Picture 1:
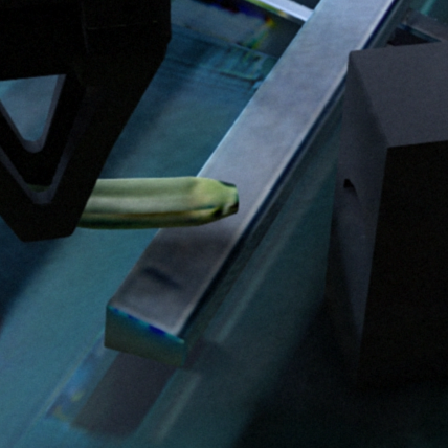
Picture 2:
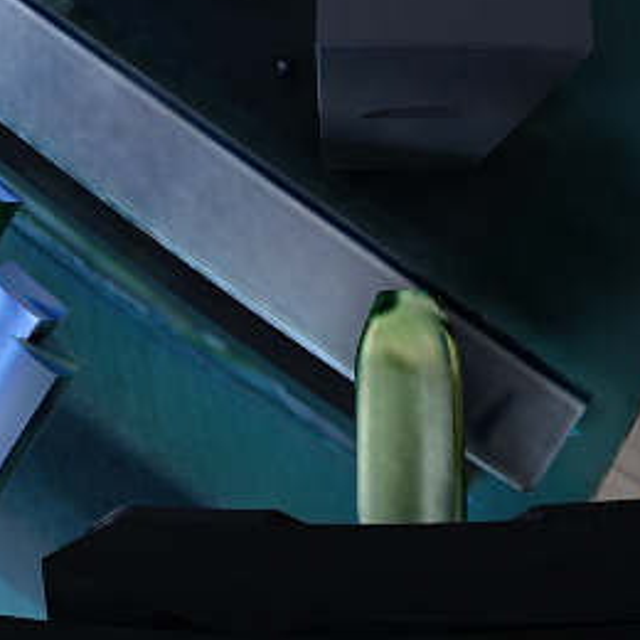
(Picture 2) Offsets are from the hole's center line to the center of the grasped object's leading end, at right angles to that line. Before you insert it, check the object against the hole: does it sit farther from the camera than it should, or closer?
Closer
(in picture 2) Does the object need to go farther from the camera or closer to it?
Farther from the camera, by 5.2 mm.
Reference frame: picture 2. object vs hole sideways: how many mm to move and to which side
3.8 mm, right
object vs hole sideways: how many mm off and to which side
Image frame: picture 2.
3.8 mm, left
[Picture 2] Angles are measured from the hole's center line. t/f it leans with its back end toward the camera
true
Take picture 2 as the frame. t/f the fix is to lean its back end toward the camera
false
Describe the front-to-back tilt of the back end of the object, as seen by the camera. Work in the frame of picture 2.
Leaning toward the camera
